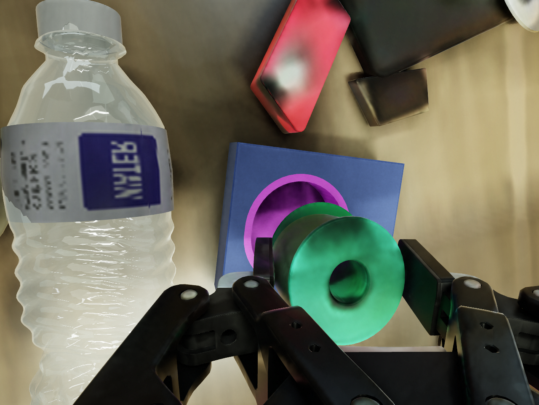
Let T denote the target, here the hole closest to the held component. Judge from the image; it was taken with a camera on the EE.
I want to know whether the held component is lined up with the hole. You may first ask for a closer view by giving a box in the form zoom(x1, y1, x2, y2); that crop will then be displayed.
zoom(170, 130, 420, 380)
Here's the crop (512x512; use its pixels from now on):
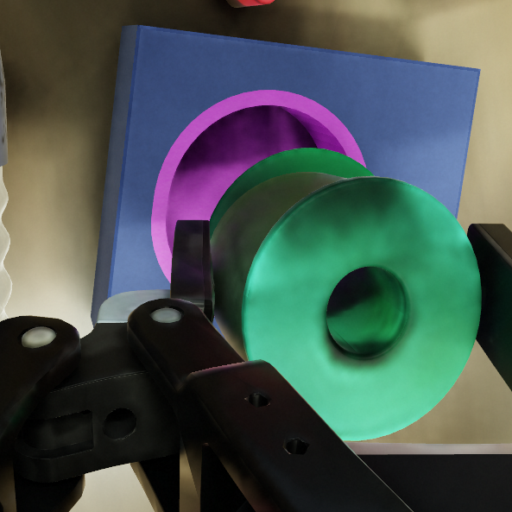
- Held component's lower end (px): (303, 256)
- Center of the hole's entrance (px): (264, 209)
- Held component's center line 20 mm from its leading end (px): (336, 282)
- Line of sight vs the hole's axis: 21°
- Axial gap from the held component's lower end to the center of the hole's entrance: 18.4 mm
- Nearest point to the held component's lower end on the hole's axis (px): (287, 226)
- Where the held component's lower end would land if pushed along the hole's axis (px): (278, 236)
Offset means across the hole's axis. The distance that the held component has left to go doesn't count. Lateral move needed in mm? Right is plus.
-3.7 mm
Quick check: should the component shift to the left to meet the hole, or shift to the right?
It should shift to the left.
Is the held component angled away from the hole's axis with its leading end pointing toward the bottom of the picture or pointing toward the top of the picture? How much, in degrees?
0°
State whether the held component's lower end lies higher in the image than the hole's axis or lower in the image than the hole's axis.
Lower
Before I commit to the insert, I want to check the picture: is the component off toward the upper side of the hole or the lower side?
It's off toward the lower side in the picture.
